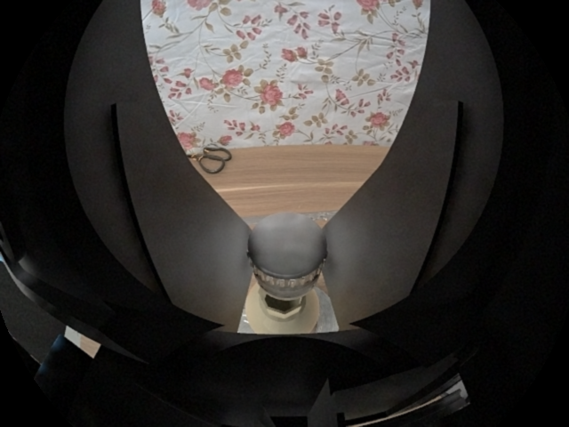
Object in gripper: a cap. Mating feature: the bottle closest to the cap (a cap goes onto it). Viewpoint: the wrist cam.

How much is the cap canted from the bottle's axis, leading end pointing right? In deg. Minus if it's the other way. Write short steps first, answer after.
Leading end at [287, 270]
20 mm back along its center line: [287, 251]
If it were straight, that would be at [287, 255]
The difference has a component of 0.3 px left
At about 2.31 px/mm, that's 0.3 / 2.31 = 0.1 mm
Its top leans asin(0.1 / 20) = 0° that way
Answer: 0
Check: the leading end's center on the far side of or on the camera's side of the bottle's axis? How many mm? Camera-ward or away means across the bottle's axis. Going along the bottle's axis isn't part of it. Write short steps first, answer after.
Leading end at [287, 270], bottle at [282, 290]
Gap along the axis ≈ 14.5 mm
Pushed straight on, it lands at [286, 278]
Its miss has a component of 12.0 px away from the camera
Scale that way ≈ 1.65 px/mm
Offset = 12.0 / 1.65 = 7.3 mm
Answer: 7.3 mm to the far side
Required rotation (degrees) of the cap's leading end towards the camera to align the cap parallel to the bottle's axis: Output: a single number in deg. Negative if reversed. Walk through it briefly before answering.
If it were straight, the cap would be seen about 19° from end-on
It's seen about 24° from end-on
Its top leans 24 - 19 = 5° away from the camera, so its leading end points towards the camera
Answer: -5
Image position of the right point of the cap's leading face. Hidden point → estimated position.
[318, 269]
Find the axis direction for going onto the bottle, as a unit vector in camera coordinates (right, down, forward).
[0.00, 0.57, 0.82]
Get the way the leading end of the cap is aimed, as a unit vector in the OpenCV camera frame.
[0.01, 0.64, 0.77]
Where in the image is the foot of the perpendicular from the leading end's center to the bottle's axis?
[282, 283]
